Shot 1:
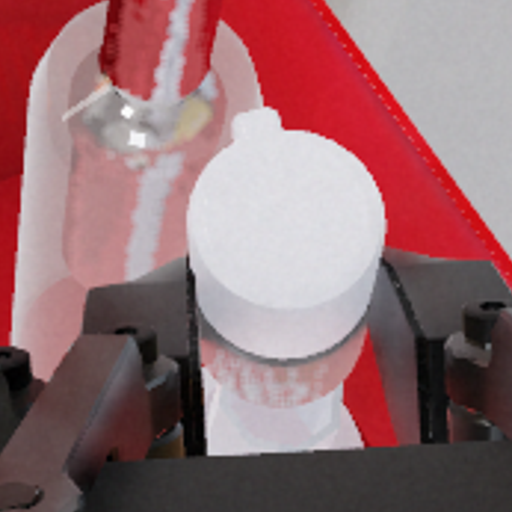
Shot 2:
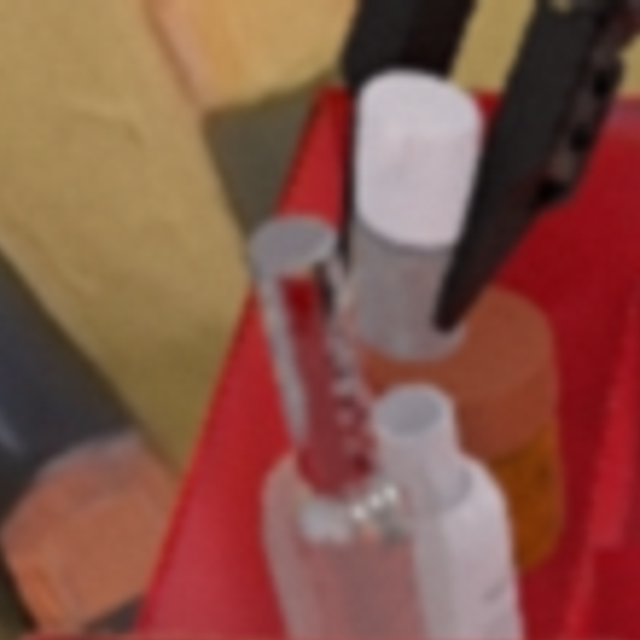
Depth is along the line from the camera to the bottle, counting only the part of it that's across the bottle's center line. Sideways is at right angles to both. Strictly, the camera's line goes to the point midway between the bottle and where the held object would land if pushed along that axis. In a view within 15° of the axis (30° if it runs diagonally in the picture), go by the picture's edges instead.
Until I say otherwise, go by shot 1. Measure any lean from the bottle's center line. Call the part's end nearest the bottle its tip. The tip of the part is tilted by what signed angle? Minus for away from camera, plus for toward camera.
-13°
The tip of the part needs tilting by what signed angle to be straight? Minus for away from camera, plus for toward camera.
+13°
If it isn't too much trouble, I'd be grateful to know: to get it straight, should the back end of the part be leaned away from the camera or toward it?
Away
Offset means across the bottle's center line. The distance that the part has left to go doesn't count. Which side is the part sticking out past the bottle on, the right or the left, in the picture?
left
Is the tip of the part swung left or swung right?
It's swung right.
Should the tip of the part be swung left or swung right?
It should be swung left.
